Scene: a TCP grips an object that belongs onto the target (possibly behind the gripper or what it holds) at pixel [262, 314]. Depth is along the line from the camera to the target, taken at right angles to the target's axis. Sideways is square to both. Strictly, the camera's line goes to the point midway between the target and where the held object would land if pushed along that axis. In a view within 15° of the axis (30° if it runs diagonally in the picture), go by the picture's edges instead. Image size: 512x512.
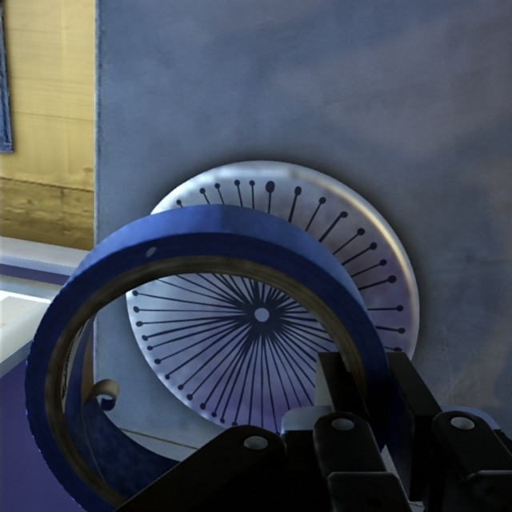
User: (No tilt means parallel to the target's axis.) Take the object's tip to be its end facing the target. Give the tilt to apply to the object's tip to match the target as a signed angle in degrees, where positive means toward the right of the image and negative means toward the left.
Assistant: +14°

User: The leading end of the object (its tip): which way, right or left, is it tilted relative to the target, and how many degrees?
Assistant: Left, 14°

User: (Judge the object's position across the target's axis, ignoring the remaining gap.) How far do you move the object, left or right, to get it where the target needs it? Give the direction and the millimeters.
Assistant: 6 mm right
